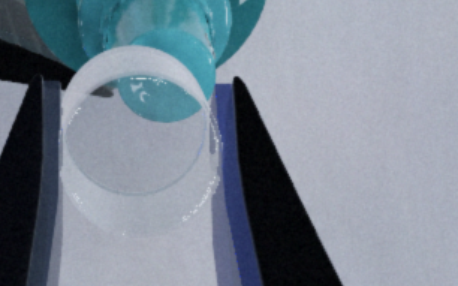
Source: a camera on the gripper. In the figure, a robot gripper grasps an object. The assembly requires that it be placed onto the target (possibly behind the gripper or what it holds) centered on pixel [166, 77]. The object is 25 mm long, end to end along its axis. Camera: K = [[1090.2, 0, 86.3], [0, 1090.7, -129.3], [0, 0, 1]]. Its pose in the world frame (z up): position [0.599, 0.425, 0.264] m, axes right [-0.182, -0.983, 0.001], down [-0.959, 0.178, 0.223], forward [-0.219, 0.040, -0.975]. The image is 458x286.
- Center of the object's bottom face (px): (133, 120)
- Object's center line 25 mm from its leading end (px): (140, 155)
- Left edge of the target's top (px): (115, 84)
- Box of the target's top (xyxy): [115, 29, 216, 124]
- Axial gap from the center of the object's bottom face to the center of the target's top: 6 mm
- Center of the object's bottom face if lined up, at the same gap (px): (169, 96)
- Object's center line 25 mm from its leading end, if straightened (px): (143, 216)
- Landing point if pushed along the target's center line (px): (132, 100)
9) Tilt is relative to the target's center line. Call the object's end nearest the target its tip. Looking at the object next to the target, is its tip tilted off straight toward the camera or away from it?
Its tip is tilted off away from the camera.
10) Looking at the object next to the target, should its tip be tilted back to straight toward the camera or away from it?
Its tip should be tilted back toward the camera.
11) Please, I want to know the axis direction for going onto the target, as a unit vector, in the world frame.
[0.00, 0.00, -1.00]
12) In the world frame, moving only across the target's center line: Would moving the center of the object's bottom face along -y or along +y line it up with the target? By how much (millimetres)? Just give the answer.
-y, 5 mm
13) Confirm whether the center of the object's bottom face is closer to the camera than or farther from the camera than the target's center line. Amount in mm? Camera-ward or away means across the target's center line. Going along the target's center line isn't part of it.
Farther, 3 mm
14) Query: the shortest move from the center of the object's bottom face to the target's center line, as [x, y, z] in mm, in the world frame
[2.6, -5.4, 0.0]
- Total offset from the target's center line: 6 mm
